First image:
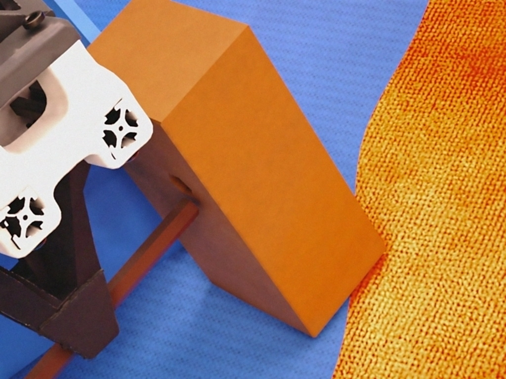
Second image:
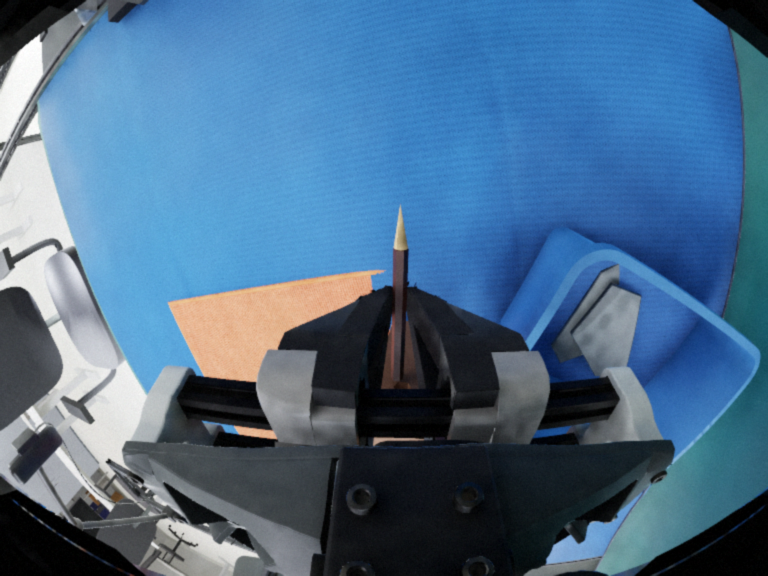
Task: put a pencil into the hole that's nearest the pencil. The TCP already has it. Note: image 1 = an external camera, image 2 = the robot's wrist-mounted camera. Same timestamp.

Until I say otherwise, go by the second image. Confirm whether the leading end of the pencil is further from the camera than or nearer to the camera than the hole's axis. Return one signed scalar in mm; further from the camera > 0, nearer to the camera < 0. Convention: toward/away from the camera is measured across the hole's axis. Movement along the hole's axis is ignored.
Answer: 5
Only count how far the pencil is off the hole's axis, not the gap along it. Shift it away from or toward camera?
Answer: Toward
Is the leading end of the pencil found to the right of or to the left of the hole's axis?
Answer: Left
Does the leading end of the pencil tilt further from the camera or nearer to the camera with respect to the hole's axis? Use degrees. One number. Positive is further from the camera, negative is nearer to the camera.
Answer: 1.0
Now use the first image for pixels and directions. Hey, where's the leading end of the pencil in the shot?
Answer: [191, 205]
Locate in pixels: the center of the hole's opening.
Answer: [180, 185]
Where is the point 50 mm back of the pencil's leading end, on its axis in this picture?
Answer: [80, 330]
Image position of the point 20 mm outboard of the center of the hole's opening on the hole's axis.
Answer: [137, 234]
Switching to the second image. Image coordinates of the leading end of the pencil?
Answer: [397, 378]
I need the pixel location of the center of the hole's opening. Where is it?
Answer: [402, 387]
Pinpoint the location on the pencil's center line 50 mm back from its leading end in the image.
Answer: [400, 299]
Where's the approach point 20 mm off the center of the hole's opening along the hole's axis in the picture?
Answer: [404, 359]
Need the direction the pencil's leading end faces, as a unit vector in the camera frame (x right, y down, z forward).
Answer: [-0.01, 0.89, 0.45]
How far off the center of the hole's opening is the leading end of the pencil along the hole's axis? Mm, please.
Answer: 2 mm
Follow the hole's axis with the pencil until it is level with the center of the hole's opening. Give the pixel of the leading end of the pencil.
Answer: [396, 381]
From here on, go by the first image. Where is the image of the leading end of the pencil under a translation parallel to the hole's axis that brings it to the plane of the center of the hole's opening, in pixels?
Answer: [196, 199]
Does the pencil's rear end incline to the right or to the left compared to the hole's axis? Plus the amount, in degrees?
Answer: Left, 0.5°
